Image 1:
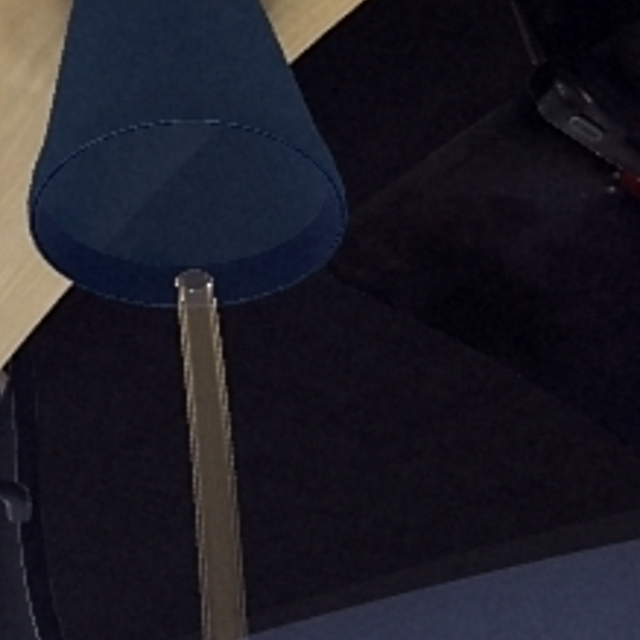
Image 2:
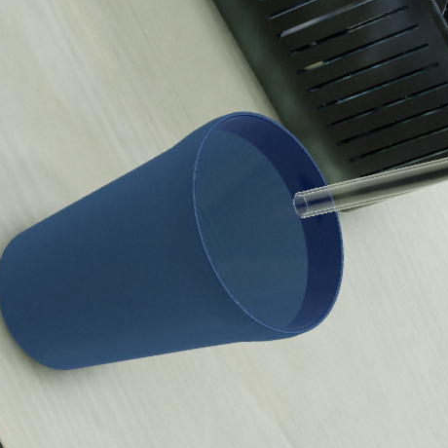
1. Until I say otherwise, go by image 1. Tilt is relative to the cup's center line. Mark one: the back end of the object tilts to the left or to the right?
right
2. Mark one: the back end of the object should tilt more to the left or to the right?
left
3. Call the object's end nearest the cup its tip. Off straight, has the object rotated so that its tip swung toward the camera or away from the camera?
Away from the camera
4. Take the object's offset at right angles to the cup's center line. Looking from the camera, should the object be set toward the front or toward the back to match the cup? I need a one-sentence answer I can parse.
It should be set toward the front.
